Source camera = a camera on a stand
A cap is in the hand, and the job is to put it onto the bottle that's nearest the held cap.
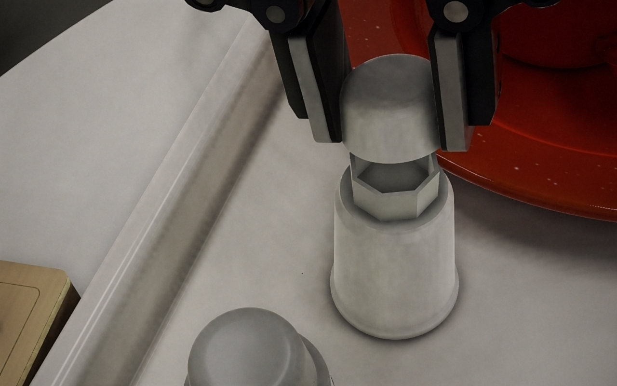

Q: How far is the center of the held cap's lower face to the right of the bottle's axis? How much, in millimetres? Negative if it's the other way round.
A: 1
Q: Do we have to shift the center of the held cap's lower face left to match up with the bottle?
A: Yes
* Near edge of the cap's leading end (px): (396, 163)
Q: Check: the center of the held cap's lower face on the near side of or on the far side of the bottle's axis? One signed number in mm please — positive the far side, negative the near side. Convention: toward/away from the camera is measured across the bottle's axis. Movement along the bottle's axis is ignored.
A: 5
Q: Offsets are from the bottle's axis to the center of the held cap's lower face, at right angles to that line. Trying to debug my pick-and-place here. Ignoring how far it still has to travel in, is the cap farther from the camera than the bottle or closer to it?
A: Farther
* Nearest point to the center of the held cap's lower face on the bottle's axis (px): (393, 139)
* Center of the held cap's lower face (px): (397, 125)
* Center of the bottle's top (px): (393, 161)
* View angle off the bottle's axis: 40°
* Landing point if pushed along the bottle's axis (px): (397, 148)
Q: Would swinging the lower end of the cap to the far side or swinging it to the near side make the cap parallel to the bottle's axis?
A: Far side
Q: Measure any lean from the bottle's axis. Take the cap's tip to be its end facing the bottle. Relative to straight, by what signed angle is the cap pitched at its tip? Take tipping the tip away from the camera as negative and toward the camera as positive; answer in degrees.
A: +9°
